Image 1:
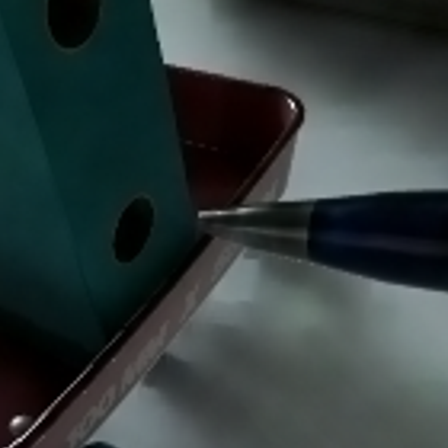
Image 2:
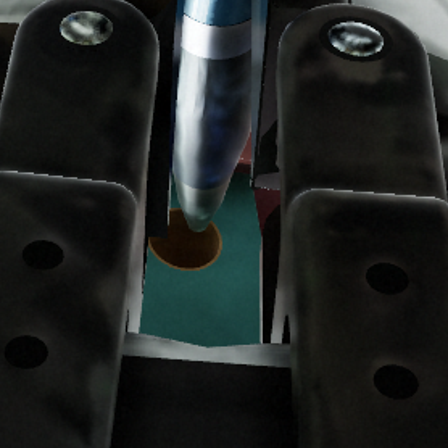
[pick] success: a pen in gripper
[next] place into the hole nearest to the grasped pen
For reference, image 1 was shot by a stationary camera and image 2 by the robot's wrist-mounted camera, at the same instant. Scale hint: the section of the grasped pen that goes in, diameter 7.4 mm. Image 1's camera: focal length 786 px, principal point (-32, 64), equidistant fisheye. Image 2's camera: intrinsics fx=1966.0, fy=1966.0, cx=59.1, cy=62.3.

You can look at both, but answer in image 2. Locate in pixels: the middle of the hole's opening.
(184, 238)
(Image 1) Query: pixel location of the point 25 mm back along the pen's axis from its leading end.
(399, 237)
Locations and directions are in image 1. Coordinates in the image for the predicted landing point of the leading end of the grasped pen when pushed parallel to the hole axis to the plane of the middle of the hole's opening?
(130, 198)
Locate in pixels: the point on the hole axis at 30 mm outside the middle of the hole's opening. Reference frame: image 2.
(230, 95)
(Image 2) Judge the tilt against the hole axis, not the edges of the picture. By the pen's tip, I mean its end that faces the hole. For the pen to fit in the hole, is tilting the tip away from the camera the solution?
No
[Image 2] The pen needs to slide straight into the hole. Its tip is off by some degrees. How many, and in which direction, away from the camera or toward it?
9 degrees, away from the camera.
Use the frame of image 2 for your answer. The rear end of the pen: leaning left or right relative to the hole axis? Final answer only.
left
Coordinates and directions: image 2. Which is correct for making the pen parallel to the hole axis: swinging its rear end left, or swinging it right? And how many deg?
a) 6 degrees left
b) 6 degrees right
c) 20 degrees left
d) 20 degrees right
b
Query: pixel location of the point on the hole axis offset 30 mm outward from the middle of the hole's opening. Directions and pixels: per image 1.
(340, 300)
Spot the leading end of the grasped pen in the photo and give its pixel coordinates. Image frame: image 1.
(200, 221)
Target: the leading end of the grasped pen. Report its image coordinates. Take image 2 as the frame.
(197, 223)
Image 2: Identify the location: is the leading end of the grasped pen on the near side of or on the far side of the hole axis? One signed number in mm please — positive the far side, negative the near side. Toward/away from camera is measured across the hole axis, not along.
-5
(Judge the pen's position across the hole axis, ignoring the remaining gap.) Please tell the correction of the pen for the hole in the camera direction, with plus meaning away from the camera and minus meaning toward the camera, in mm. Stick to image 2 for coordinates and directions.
+5 mm
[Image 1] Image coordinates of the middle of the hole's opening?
(133, 230)
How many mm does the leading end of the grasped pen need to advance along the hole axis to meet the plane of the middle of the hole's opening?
11 mm
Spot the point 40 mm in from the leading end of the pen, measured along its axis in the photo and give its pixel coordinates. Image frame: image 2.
(214, 44)
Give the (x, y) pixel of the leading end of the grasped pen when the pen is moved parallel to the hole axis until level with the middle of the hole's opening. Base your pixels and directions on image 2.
(182, 271)
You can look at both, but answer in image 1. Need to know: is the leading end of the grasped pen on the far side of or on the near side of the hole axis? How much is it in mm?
near side, 4 mm
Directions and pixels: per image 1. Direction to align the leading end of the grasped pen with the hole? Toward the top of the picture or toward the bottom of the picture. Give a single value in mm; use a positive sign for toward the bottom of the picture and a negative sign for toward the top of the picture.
4
